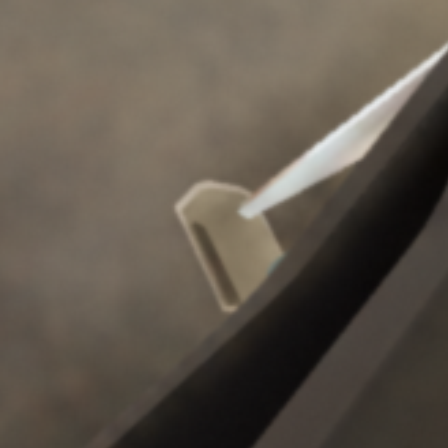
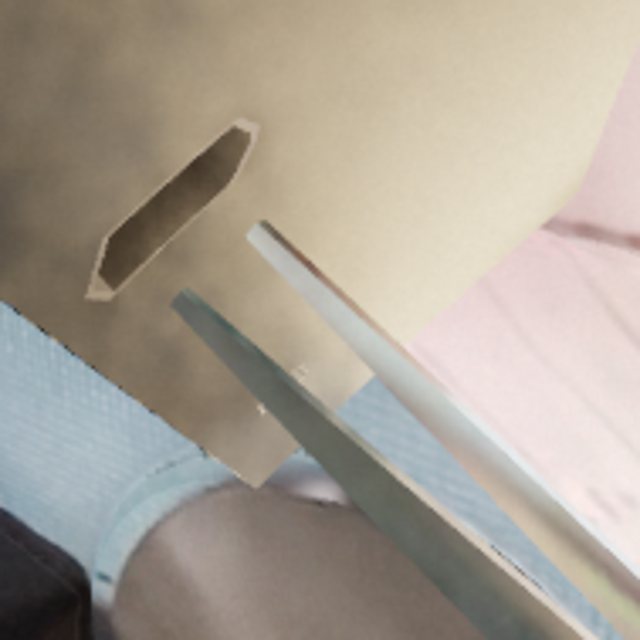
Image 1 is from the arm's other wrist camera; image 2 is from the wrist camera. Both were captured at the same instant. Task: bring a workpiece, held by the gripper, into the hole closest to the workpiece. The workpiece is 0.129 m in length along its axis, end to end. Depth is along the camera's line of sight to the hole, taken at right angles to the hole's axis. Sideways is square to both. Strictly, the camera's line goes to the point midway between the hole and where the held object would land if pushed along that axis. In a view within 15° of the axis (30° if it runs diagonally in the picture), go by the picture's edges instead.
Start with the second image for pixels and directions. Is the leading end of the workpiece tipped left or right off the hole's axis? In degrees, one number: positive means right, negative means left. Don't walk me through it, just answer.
-2
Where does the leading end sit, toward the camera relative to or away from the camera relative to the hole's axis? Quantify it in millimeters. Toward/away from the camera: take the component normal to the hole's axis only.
Away, 0.3 mm
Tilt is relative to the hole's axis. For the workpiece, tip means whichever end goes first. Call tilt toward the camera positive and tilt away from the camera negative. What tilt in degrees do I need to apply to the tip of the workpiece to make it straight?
-3°
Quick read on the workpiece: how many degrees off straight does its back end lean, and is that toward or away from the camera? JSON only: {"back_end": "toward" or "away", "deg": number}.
{"back_end": "away", "deg": 3}
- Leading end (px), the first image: (258, 242)
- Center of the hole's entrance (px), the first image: (238, 251)
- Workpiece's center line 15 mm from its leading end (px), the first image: (316, 204)
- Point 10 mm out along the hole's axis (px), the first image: (271, 233)
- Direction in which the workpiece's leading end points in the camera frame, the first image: [-0.47, 0.39, 0.79]
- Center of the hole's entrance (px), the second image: (170, 210)
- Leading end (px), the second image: (214, 259)
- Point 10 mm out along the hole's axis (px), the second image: (257, 300)
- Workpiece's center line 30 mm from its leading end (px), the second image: (510, 541)
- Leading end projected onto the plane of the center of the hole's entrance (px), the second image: (169, 213)
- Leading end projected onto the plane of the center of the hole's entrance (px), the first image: (241, 251)
